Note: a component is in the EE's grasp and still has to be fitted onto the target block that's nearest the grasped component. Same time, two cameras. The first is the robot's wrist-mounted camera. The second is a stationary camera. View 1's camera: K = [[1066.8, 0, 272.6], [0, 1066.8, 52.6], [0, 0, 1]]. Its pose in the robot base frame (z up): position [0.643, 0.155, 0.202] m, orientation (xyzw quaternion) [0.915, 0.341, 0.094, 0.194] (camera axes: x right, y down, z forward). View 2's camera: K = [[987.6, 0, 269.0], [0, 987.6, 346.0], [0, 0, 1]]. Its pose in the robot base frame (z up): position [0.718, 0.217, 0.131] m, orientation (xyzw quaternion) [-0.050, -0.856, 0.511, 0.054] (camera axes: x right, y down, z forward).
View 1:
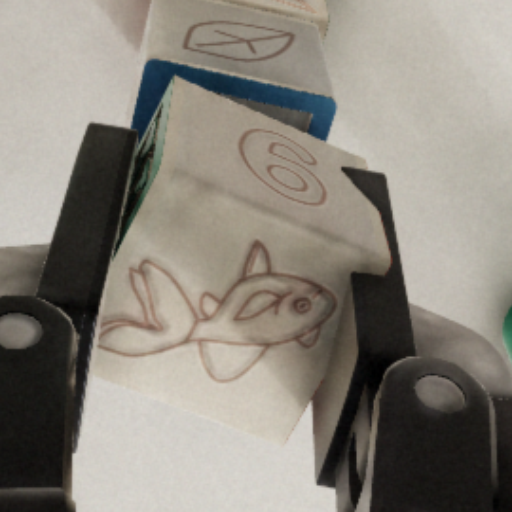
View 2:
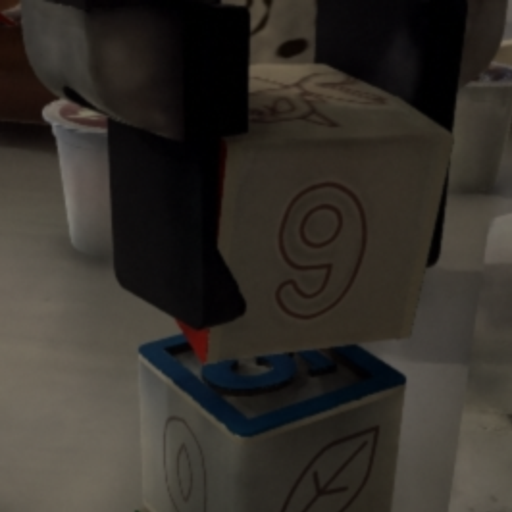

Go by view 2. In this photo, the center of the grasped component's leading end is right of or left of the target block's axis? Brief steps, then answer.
Leading end at [268, 299], target block at [270, 361]
Gap along the axis ≈ 10.2 mm
Pushed straight on, it lands at [265, 362]
Its miss has a component of 4.6 px left
Scale that way ≈ 6.75 px/mm
Offset = 4.6 / 6.75 = 0.7 mm
Answer: left
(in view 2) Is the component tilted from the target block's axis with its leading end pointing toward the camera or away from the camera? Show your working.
Leading end at [268, 299]
20 mm back along its center line: [285, 168]
If it were straight, that would be at [274, 164]
The difference has a component of 2.6 px toward the camera
At about 2.33 px/mm, that's 2.6 / 2.33 = 1.1 mm
Its back end leans asin(1.1 / 20) = 3° that way, so its leading end points away from the camera
Answer: away
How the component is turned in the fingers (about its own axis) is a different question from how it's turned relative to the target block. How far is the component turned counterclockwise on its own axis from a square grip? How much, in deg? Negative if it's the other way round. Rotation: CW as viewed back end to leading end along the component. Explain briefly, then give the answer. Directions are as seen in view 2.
Across its leading end, its midline runs from [168, 310] to [360, 290]
Square in the fingers, that would run from [181, 323] to [346, 278]
So it's rolled about 15° clockwise
Answer: -15
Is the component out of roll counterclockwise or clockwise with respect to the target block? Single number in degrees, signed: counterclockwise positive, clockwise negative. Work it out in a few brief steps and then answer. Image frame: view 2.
Across its leading end, its midline runs from [168, 310] to [360, 290]
Matched to the target block, that would run from [177, 320] to [349, 280]
So it's rolled about 12° clockwise
Answer: -12
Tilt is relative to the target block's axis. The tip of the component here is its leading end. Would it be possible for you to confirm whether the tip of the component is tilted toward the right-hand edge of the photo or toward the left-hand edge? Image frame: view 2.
It is tilted toward the left-hand edge.
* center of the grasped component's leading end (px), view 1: [226, 200]
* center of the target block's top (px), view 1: [221, 162]
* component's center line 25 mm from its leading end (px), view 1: [225, 294]
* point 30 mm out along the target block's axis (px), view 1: [220, 282]
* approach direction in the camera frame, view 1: [-0.04, -0.42, 0.91]
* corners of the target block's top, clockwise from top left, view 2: [133, 344], [294, 302], [412, 378], [239, 437]
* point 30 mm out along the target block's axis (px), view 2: [279, 165]
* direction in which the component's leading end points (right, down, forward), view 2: [-0.11, 0.85, 0.52]
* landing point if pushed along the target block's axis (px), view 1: [226, 164]
